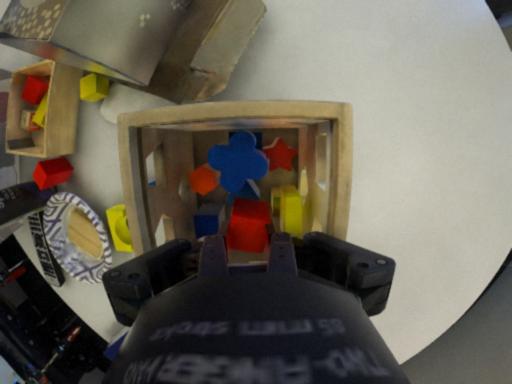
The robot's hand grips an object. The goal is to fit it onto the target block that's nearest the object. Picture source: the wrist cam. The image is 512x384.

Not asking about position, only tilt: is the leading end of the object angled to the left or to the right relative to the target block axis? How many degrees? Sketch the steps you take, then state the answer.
Leading end at (248, 214)
30 mm back along its center line: (248, 232)
If it were straight, that would be at (246, 228)
The difference has a component of 3.3 px to the right
At about 1.35 px/mm, that's 3.3 / 1.35 = 2.4 mm
Its back end leans asin(2.4 / 30) = 5° that way, so its leading end points to the left
Answer: left, 5°
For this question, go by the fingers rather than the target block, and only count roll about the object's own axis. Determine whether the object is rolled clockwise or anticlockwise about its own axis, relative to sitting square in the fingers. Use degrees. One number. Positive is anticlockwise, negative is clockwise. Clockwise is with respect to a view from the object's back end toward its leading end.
-13
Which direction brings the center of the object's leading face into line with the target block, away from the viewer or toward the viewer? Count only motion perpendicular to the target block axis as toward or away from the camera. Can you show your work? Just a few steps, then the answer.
Leading end at (248, 214), target block at (243, 200)
Gap along the axis ≈ 29.9 mm
Pushed straight on, it lands at (249, 204)
Its miss has a component of 3.3 px away from the viewer
Scale that way ≈ 0.97 px/mm
Offset = 3.3 / 0.97 = 3.4 mm
Answer: toward
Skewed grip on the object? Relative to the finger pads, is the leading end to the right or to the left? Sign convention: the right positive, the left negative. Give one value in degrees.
0
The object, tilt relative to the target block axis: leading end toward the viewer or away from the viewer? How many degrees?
toward, 6°
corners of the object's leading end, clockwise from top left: (234, 196), (268, 201), (261, 232), (228, 227)
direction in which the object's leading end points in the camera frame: [-0.04, -0.35, 0.94]
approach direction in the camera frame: [0.02, -0.24, 0.97]
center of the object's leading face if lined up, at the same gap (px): (240, 209)
